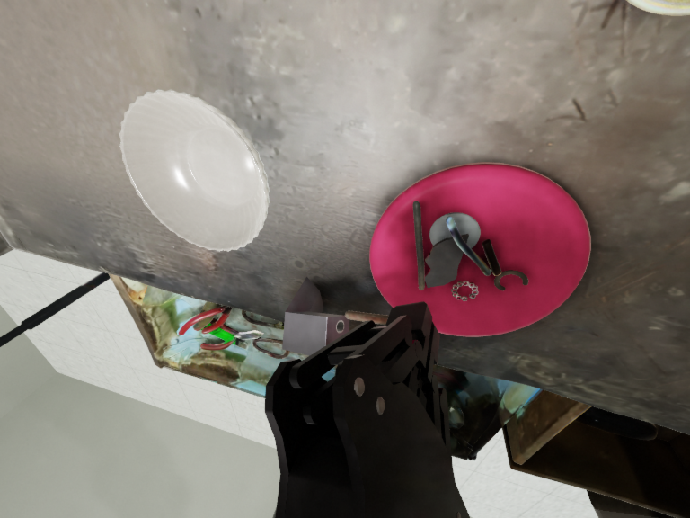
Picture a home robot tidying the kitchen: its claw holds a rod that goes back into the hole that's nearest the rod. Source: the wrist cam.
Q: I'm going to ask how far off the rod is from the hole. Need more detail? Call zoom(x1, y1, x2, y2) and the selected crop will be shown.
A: zoom(310, 270, 410, 370)
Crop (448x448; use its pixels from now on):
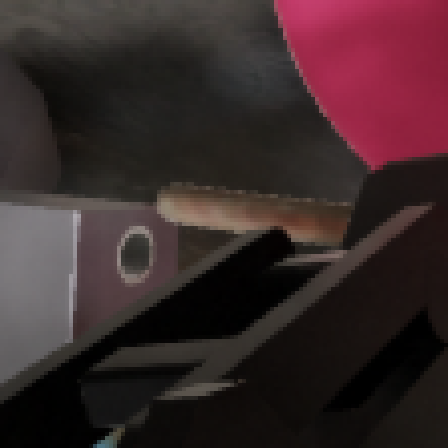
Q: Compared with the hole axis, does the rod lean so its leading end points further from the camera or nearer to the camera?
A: further
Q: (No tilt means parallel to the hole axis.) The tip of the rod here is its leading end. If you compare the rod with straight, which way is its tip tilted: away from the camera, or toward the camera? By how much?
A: Away from the camera, 8 degrees
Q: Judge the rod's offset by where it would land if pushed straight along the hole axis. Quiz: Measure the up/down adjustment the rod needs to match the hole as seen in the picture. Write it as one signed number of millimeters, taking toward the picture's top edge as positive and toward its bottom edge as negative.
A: -8 mm
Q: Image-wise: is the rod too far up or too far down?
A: Too far up
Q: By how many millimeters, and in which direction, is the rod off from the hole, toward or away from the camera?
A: 9 mm toward the camera
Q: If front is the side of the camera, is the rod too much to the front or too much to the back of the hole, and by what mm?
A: Too much to the front, 9 mm.
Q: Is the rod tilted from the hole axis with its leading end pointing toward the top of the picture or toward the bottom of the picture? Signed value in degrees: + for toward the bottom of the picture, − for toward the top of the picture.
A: -1
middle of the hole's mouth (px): (136, 255)
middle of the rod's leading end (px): (162, 201)
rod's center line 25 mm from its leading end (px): (311, 220)
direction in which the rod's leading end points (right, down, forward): [-0.70, 0.05, 0.71]
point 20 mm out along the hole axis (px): (255, 271)
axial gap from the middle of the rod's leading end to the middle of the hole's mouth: 10 mm
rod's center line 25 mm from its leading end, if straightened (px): (328, 218)
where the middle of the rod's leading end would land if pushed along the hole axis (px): (104, 195)
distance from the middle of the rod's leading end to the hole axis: 12 mm
